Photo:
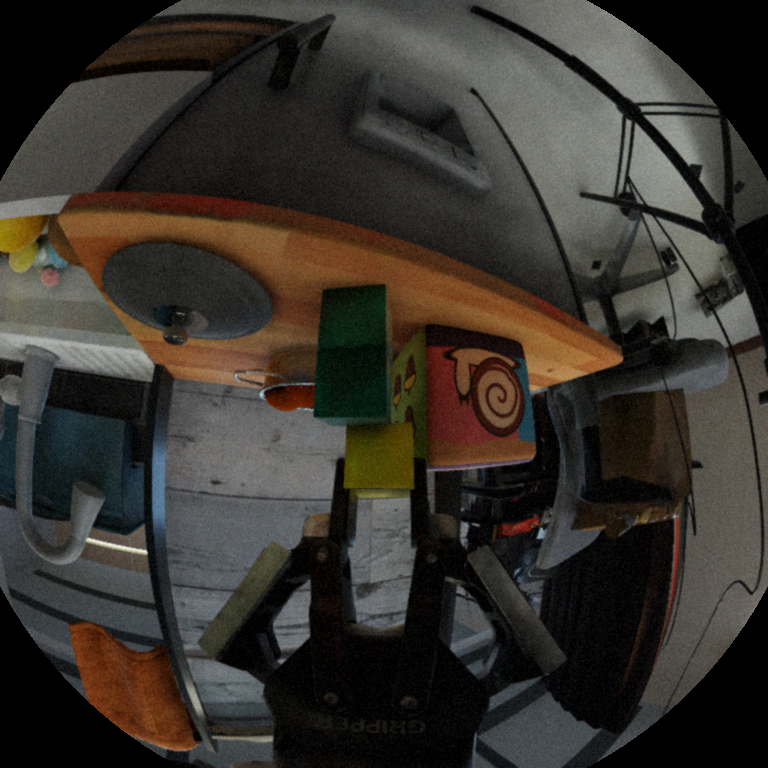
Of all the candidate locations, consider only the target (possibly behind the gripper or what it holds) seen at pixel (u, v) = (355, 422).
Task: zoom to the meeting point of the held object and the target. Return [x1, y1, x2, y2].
[270, 310, 510, 550]
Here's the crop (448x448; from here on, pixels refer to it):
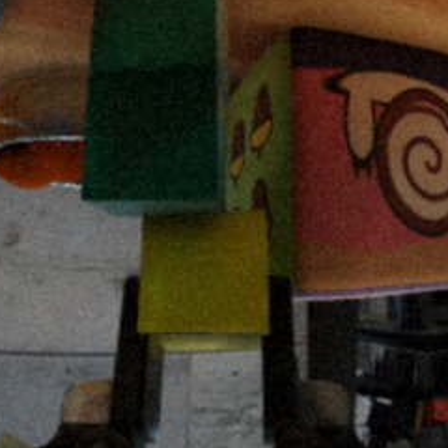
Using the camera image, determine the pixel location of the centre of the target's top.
(159,210)
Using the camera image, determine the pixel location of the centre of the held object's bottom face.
(209,232)
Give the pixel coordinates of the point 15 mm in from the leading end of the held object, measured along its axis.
(209,289)
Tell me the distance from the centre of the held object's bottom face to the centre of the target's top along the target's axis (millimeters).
4
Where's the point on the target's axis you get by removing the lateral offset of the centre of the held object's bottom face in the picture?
(159,226)
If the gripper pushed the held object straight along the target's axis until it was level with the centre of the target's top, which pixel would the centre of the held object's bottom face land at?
(209,217)
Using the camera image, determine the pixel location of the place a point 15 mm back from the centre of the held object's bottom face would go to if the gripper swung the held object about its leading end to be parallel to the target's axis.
(209,290)
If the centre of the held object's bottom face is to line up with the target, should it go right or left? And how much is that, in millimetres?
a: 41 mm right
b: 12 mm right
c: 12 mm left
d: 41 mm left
c
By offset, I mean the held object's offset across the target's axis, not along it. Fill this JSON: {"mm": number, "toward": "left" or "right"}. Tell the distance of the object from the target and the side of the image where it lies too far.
{"mm": 12, "toward": "right"}
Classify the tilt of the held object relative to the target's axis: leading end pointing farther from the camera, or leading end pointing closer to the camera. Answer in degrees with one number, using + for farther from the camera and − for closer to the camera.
13
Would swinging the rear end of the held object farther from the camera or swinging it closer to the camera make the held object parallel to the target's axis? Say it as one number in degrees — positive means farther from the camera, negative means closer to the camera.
13
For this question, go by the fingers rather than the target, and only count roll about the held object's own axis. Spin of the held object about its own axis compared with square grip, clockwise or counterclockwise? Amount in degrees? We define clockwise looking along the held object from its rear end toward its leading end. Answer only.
2° counterclockwise
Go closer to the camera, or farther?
Closer.
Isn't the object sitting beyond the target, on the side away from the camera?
Yes
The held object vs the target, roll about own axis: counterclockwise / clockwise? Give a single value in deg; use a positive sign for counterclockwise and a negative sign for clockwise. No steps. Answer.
2
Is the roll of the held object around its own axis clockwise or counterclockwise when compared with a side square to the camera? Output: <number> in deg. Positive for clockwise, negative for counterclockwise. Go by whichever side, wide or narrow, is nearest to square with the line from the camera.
-6
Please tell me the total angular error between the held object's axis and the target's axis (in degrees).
13
